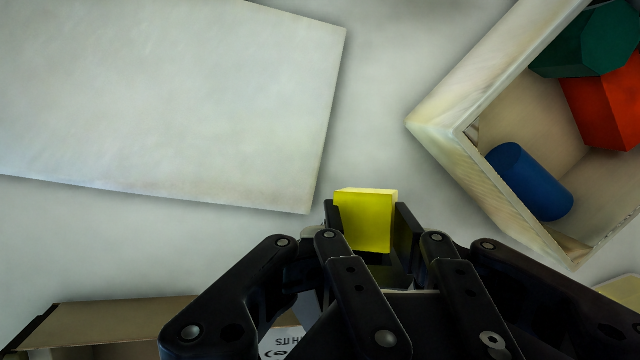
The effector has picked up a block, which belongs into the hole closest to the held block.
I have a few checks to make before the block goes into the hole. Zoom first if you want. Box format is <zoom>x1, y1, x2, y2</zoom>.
<zoom>300, 160, 440, 300</zoom>
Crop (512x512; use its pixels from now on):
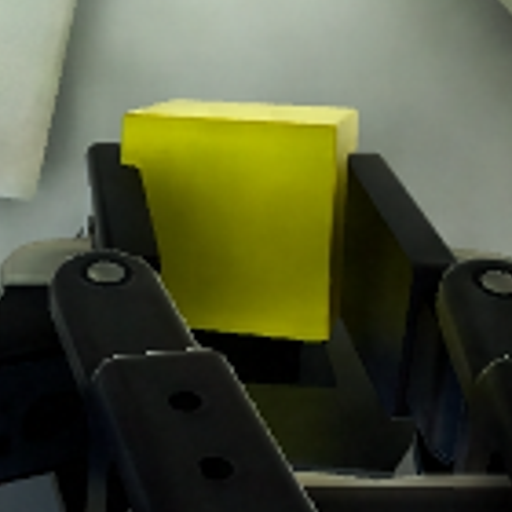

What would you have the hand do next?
Tilt the block's back end 3 degrees right and 12 degrees closer to the camera, pivoting on its leading end. Twist it 16 degrees counterclockwise, as seen from its back end. Shift the block 3 mm left and 6 mm farther from the camera. Then guide it straight in.

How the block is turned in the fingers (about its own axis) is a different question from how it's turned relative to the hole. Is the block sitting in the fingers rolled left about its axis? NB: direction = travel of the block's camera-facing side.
yes
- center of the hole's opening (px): x=215, y=326
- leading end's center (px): x=239, y=306
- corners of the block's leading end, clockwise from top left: x=115, y=320, x=167, y=275, x=349, y=294, x=328, y=346
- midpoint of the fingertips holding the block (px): x=226, y=203
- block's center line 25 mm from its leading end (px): x=245, y=140
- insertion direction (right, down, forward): [-0.05, 0.96, 0.26]
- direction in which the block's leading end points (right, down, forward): [-0.03, 1.00, 0.06]
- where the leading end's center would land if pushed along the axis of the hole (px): x=235, y=347
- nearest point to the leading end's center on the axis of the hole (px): x=219, y=286
